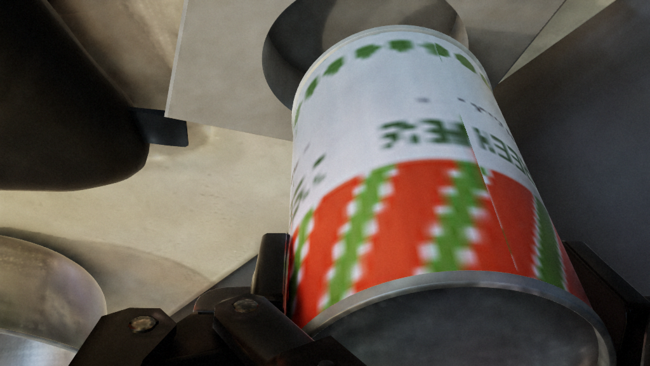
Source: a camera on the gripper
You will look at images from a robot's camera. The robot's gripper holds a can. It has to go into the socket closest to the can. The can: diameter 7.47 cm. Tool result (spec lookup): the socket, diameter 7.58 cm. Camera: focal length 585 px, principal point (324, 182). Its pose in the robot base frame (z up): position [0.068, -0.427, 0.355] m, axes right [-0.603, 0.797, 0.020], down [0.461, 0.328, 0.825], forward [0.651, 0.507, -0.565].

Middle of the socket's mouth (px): (364, 64)
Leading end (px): (391, 118)
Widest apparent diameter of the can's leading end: 202 px
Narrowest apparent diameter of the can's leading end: 168 px
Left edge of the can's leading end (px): (293, 131)
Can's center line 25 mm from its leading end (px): (399, 158)
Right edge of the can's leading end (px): (492, 106)
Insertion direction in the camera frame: [-0.02, -0.82, 0.57]
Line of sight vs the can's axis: 33 deg
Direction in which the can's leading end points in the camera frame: [-0.01, -0.63, 0.78]
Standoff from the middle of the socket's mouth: 15.5 mm
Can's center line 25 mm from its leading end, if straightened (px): (397, 173)
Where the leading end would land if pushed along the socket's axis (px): (388, 88)
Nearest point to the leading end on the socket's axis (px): (367, 95)

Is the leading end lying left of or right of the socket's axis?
Right

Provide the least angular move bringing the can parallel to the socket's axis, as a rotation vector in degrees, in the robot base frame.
[-10, 13, 0]

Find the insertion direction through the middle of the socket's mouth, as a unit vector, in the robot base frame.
[0.00, 0.00, -1.00]

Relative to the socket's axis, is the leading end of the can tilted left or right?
Left

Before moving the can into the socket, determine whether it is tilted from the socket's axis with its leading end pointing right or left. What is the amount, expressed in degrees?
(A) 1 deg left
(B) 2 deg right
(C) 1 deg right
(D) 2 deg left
D

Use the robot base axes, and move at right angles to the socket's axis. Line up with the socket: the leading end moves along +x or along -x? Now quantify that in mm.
4.5 mm -x

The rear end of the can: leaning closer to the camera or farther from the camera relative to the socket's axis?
Closer

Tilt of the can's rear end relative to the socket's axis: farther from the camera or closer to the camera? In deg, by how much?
17 deg closer

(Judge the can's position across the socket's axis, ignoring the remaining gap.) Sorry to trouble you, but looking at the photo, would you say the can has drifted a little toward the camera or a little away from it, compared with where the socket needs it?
away

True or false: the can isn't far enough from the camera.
False
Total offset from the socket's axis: 16.5 mm
